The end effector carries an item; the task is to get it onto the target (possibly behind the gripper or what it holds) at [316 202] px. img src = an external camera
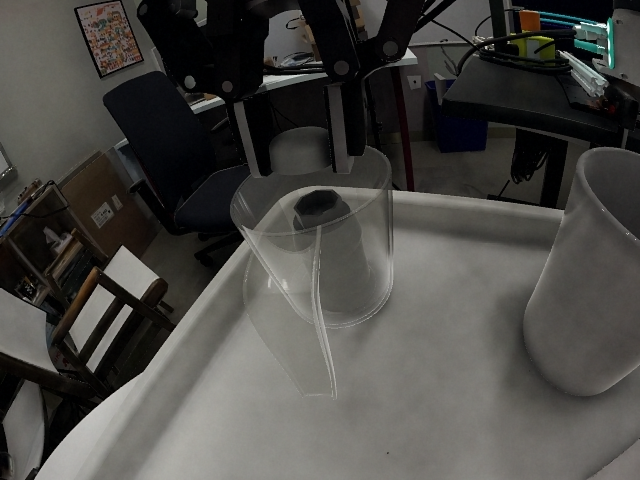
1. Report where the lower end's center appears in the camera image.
[304, 159]
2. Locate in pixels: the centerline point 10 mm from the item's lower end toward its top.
[300, 139]
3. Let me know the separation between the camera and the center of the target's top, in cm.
14.4 cm
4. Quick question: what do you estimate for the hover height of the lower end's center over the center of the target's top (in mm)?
25 mm
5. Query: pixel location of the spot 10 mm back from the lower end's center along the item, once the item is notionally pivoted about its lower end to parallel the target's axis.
[297, 140]
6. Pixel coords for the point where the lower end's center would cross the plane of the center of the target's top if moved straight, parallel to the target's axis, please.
[318, 204]
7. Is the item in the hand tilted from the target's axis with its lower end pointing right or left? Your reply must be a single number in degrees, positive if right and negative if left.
-7
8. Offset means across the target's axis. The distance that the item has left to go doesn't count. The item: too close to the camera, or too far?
Too close
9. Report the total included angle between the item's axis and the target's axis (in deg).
7 degrees
